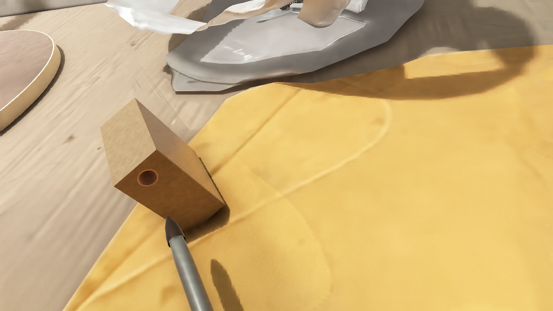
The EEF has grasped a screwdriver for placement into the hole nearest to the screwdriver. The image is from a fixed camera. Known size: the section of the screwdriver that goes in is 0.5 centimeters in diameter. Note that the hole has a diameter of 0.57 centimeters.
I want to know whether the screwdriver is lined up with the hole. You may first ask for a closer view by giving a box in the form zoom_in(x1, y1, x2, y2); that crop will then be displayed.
zoom_in(120, 150, 260, 290)
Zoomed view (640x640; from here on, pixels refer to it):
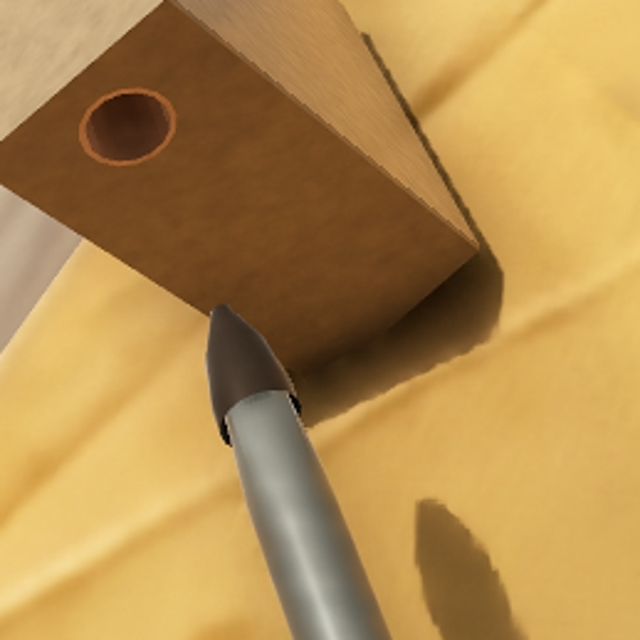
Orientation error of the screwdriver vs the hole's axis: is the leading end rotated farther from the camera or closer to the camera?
closer
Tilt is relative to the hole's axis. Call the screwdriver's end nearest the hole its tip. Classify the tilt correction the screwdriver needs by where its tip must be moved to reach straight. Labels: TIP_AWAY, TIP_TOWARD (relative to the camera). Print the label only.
TIP_AWAY
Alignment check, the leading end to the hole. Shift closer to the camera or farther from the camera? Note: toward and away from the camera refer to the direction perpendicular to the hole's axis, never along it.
closer
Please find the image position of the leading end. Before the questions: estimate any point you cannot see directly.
(220, 311)
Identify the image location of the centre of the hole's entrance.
(128, 127)
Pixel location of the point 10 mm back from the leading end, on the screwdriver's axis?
(260, 419)
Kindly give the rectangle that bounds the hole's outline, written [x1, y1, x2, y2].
[85, 93, 170, 160]
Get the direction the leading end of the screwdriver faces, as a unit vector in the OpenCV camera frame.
[-0.46, -0.55, 0.70]
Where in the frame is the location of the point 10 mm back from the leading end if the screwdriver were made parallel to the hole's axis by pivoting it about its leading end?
(258, 414)
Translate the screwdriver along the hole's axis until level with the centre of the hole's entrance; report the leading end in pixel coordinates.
(177, 194)
